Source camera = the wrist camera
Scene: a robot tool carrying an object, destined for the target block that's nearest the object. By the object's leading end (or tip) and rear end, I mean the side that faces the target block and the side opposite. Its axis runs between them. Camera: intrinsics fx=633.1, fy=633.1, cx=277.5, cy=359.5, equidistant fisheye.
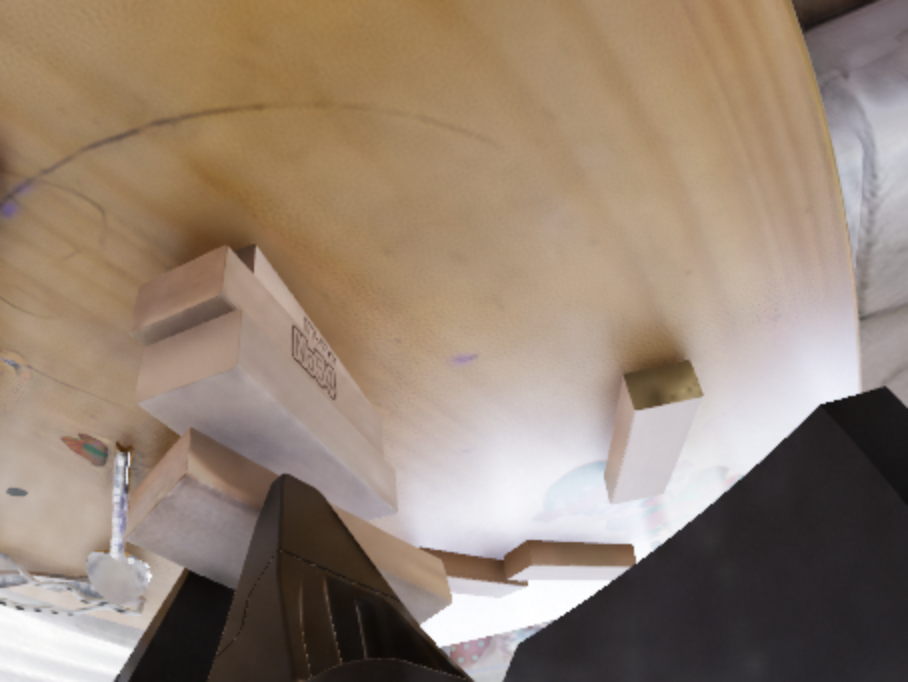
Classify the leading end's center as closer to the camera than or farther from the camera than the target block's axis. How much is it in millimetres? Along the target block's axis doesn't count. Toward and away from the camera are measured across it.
10.4 mm farther
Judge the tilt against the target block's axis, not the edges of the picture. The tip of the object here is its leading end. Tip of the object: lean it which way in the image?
Right
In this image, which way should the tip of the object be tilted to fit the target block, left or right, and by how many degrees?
Right, 4 degrees
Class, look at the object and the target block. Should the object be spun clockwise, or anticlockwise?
clockwise
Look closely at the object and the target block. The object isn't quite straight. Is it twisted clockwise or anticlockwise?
anticlockwise
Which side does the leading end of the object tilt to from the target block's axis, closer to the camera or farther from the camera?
Farther
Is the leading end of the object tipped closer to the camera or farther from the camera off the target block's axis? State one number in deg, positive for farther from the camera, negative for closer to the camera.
20
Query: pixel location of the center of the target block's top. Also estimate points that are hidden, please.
(285, 469)
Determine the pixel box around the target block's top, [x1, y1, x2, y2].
[130, 365, 400, 532]
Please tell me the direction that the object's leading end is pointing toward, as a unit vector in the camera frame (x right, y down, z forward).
[-0.04, -0.54, 0.84]
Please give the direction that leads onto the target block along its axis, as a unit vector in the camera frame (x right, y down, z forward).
[0.03, -0.80, 0.60]
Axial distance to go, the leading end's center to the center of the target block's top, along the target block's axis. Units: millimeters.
11.1 mm
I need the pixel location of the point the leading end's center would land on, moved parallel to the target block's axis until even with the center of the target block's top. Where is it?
(298, 489)
